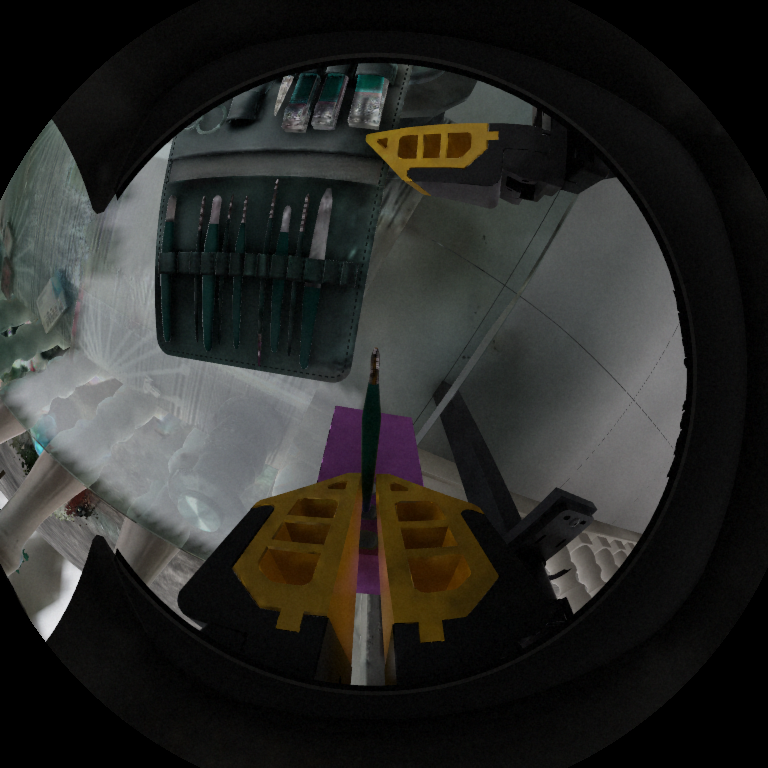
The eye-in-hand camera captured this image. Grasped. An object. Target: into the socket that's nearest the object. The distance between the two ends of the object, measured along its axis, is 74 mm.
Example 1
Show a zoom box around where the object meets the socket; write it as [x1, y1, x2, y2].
[320, 450, 430, 560]
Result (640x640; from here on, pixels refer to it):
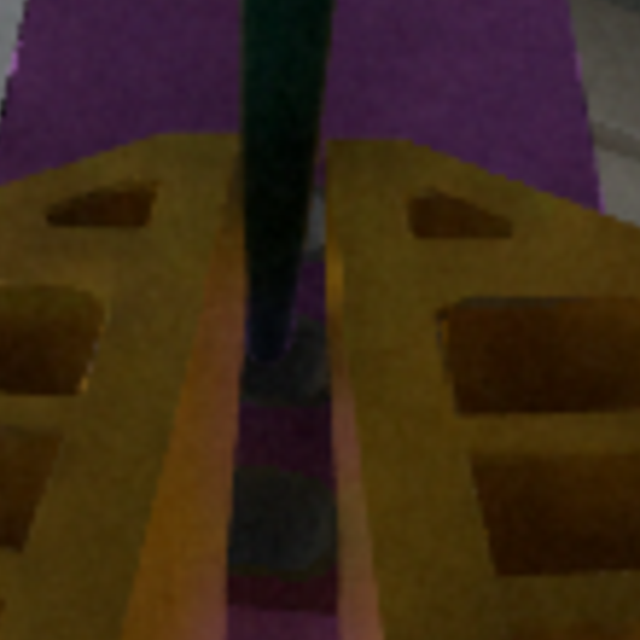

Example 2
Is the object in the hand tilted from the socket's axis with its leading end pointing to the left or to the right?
Right

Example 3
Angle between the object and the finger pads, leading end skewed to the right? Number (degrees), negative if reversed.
-2.9

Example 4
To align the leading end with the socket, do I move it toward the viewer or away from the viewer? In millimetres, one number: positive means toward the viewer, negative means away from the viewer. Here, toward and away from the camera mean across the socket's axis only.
-1.9

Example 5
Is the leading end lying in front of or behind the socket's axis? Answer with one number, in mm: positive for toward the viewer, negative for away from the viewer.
1.9

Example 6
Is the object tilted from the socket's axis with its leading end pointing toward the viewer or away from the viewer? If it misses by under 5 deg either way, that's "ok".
Away

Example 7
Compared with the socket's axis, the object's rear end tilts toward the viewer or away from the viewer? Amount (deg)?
Toward, 14.2 deg

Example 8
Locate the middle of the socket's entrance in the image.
(266, 356)

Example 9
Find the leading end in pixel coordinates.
(267, 357)

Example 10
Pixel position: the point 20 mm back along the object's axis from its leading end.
(276, 208)

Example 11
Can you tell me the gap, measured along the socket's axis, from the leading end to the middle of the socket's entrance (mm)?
2.2 mm

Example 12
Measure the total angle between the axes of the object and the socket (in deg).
14.8 deg
